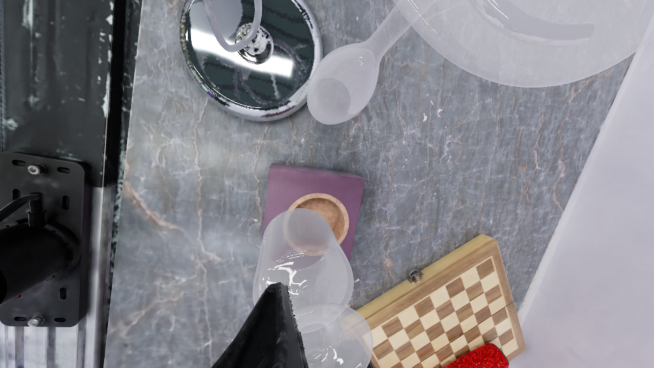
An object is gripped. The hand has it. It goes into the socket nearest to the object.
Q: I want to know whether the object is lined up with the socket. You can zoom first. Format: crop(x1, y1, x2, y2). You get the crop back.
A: crop(160, 88, 440, 368)
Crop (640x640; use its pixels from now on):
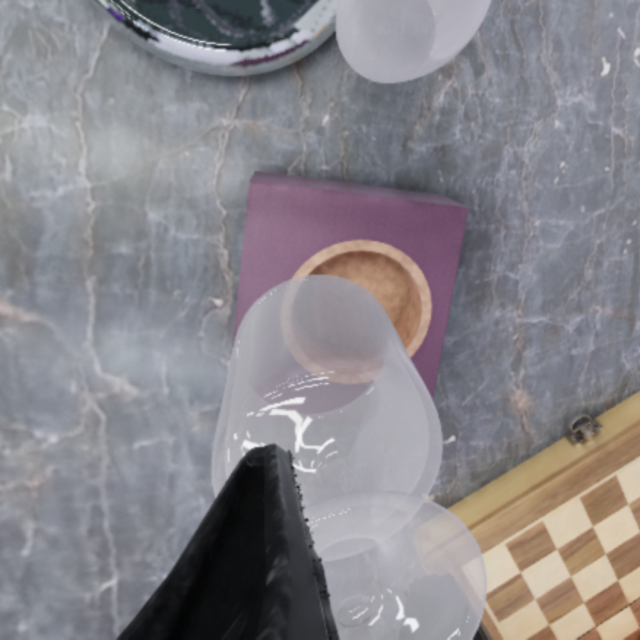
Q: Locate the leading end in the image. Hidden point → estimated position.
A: (316, 348)
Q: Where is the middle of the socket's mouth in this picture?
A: (358, 314)
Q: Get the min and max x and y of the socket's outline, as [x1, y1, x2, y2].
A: [291, 250, 421, 374]
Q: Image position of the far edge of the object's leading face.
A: (334, 414)
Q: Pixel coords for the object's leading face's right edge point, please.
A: (390, 326)
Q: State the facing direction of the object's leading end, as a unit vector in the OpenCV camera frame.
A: [-0.21, -0.22, 0.95]
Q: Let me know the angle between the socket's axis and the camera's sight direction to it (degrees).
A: 24.9
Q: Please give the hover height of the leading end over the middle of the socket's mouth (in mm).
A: 40.1
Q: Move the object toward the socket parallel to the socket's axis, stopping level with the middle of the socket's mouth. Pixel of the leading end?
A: (311, 312)
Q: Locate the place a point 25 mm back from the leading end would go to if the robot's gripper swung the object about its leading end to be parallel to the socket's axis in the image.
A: (320, 379)
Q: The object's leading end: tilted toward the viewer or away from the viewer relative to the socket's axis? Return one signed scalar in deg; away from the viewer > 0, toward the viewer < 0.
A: -1.1
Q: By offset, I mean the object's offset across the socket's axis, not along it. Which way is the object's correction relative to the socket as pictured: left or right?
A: Right
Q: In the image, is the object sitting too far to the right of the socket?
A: No
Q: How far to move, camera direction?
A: 8.5 mm away from the camera.
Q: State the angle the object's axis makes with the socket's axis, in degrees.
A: 1.1
